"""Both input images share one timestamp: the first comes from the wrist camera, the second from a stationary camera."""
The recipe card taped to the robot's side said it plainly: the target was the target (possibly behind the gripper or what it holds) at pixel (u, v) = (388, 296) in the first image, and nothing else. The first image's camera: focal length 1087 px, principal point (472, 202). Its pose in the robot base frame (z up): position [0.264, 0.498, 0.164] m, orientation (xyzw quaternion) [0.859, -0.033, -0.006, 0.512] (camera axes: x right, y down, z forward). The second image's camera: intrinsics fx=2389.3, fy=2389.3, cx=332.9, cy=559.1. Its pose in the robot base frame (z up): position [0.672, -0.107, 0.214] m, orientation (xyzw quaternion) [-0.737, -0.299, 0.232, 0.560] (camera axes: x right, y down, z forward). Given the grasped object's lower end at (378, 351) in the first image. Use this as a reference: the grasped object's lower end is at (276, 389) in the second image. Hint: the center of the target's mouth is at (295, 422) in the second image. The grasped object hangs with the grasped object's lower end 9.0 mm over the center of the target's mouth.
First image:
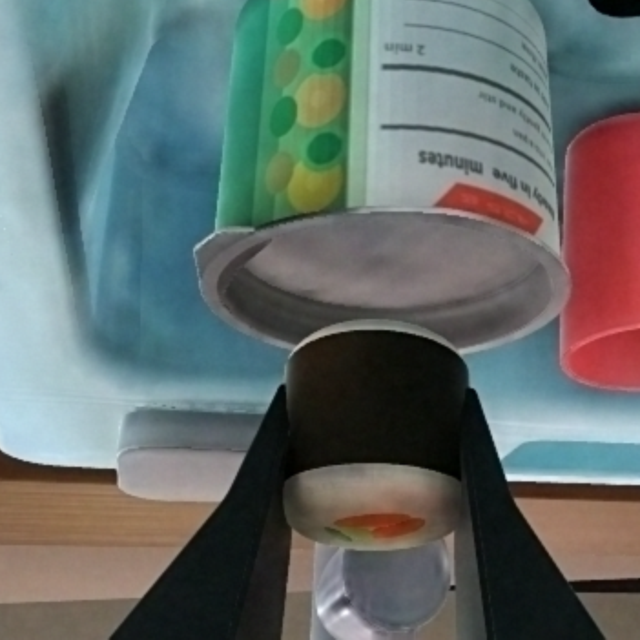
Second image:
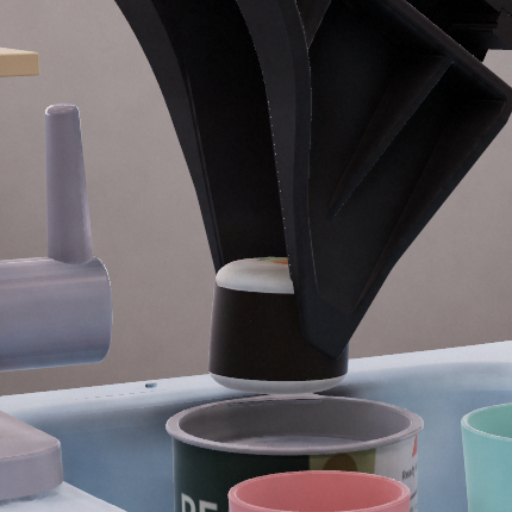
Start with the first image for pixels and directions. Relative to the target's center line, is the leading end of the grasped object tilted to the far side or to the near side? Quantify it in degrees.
far side, 4°
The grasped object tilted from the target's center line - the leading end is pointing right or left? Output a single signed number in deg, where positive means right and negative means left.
0
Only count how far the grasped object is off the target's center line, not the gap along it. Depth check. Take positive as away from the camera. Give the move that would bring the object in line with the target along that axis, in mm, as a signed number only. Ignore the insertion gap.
-4
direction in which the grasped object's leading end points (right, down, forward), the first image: [-0.03, -0.84, 0.54]
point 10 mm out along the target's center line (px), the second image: (294, 384)
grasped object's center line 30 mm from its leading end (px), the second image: (281, 272)
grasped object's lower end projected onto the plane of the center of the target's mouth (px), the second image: (277, 423)
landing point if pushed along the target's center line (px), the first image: (379, 306)
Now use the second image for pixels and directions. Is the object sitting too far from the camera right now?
No
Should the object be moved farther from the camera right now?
Yes
